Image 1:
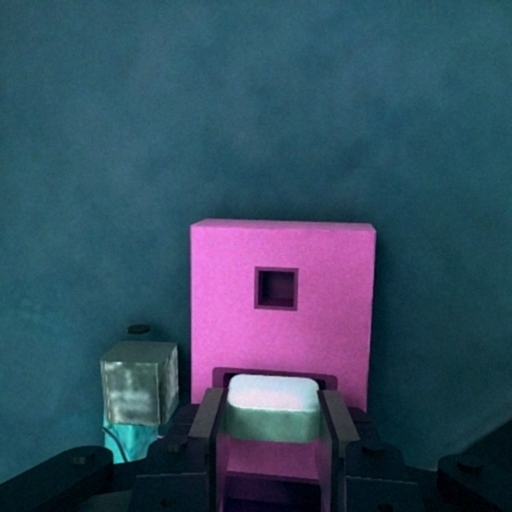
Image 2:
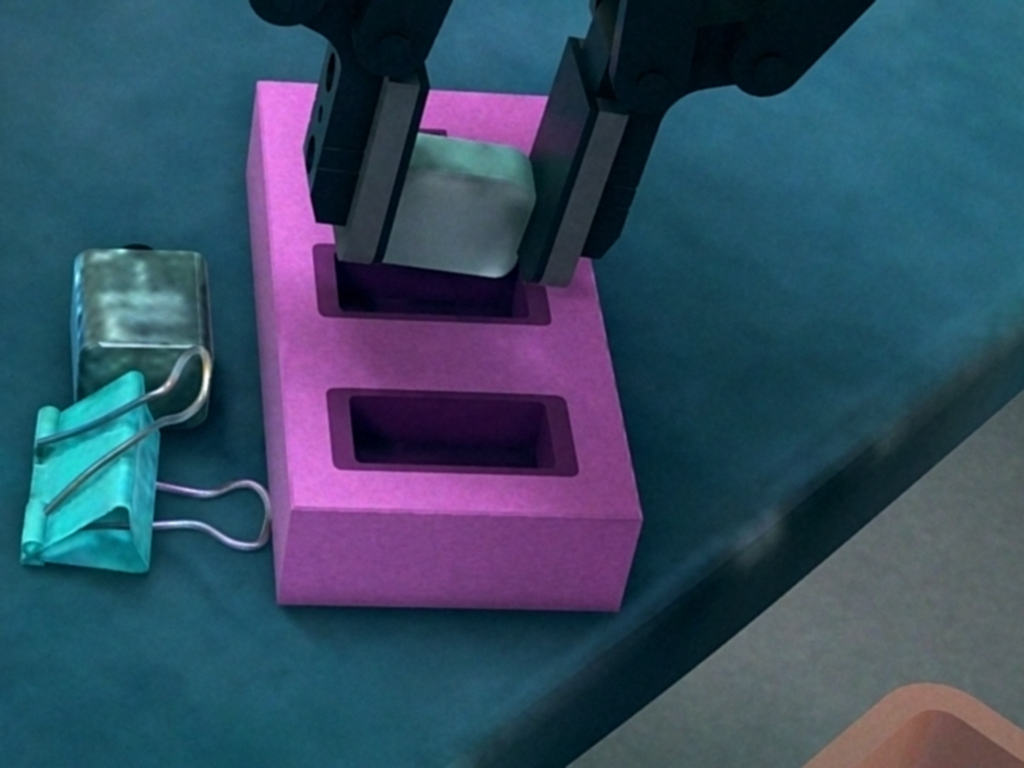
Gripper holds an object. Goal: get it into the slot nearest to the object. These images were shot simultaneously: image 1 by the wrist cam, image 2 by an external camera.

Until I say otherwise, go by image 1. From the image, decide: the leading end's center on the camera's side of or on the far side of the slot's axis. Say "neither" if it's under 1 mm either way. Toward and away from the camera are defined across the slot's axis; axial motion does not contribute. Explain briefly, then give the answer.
Image 1: leading end at (273, 390), slot at (273, 398)
Image 2: leading end at (433, 251), slot at (431, 284)
Let g be the gap along the axis, d the offset away from image 1's camera, and s the offset to the right in image 1
s ≈ -0.6 mm
In image 1 it looks -2.4 mm out along the axis: 0.43 g + 0.9 d = -2.4
In image 2 it looks 5.6 mm out along the axis: 0.76 g - 0.65 d = 5.6
Solving: g = 3.6 mm, d = -4.4 mm
Final answer: camera's side

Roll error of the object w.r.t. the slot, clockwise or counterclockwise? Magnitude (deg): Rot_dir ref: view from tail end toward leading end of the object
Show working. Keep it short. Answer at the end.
Across its leading end, its midline runs from (232, 388) to (315, 393)
Matched to the slot, that would run from (232, 389) to (315, 392)
So it's rolled about 1° clockwise
Final answer: 1° clockwise

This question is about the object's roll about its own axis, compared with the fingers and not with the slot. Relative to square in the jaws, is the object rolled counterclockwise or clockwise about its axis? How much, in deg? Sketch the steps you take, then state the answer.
Across its leading end, its midline runs from (232, 388) to (315, 393)
Square in the fingers, that would run from (232, 389) to (315, 391)
So it's rolled about 2° clockwise
Final answer: 2° clockwise

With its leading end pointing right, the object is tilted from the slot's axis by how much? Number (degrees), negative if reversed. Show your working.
Leading end at (273, 390)
20 mm back along its center line: (272, 421)
If it were straight, that would be at (265, 421)
The difference has a component of 6.9 px right
At about 3.67 px/mm, that's 6.9 / 3.67 = 1.9 mm
Its tail end leans asin(1.9 / 20) = 5° that way, so its leading end points left
Final answer: -5
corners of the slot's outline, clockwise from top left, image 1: (223, 372), (326, 379), (324, 425), (223, 417)
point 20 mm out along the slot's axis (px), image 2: (447, 194)
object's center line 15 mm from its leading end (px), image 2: (454, 184)
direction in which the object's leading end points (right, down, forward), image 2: [-0.25, 0.72, 0.65]
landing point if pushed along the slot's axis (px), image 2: (430, 267)
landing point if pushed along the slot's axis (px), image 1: (274, 385)

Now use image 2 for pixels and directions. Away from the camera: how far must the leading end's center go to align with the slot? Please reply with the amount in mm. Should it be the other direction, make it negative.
-4.4

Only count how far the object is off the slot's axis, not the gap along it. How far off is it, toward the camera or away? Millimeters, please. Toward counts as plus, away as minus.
-4.4 mm
